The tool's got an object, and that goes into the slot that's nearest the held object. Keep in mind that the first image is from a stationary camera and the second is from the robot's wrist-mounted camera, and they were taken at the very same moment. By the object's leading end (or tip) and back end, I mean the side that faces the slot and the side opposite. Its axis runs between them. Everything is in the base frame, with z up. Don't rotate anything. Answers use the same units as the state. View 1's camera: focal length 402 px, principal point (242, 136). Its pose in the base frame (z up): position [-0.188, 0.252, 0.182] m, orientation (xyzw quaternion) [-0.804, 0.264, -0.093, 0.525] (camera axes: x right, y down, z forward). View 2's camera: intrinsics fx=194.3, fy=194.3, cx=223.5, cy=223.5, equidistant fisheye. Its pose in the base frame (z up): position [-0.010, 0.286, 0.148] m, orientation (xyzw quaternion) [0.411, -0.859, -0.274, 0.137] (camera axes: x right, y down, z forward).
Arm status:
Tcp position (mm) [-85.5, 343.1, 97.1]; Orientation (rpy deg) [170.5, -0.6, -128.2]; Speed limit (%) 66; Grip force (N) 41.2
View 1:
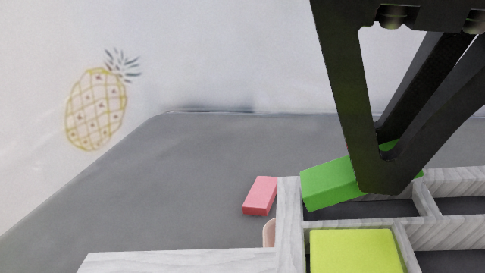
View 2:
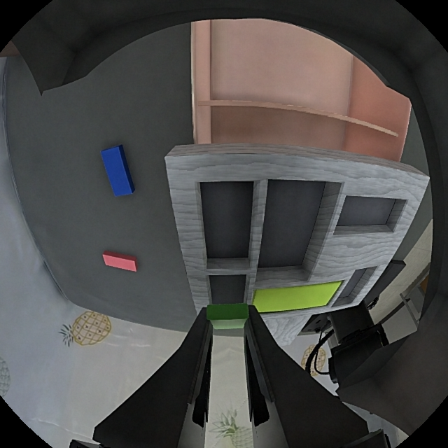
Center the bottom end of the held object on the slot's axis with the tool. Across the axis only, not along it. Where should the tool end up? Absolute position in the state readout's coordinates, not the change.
[-85.8, 342.9, 97.1]
